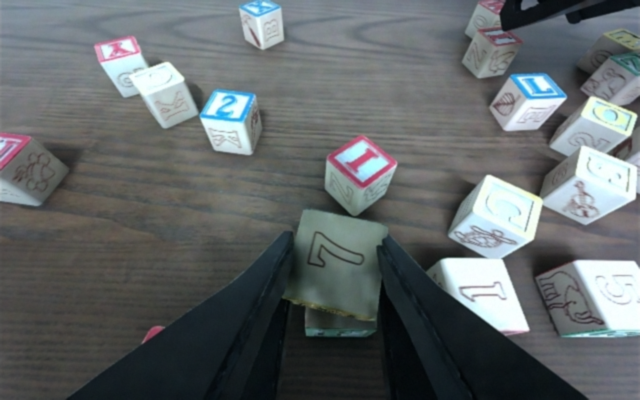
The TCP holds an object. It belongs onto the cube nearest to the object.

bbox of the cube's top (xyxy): [305, 255, 378, 329]
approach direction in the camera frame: [-0.03, 0.54, 0.84]
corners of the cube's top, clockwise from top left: x=308, y=255, x=371, y=256, x=378, y=329, x=305, y=328
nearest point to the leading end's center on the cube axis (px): x=342, y=287
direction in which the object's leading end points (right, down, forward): [0.01, 0.41, 0.91]

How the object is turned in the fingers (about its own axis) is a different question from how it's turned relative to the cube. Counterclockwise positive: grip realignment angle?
+11°

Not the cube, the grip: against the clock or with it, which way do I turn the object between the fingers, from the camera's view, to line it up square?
against
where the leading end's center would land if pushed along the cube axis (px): x=333, y=276

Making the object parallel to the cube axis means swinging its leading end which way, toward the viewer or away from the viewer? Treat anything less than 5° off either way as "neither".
toward

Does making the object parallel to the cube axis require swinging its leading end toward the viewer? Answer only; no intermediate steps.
yes
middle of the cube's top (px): x=341, y=290
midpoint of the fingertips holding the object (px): x=335, y=244
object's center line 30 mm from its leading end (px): x=337, y=258

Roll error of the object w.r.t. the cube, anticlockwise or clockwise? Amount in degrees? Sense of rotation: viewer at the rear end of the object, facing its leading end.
clockwise, 12°

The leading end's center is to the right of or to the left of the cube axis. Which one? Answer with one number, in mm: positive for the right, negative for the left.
-4.9

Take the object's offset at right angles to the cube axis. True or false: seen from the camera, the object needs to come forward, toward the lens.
True

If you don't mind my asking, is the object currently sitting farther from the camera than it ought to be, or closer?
farther

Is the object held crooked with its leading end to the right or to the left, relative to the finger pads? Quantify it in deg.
left, 1°
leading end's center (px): x=333, y=273
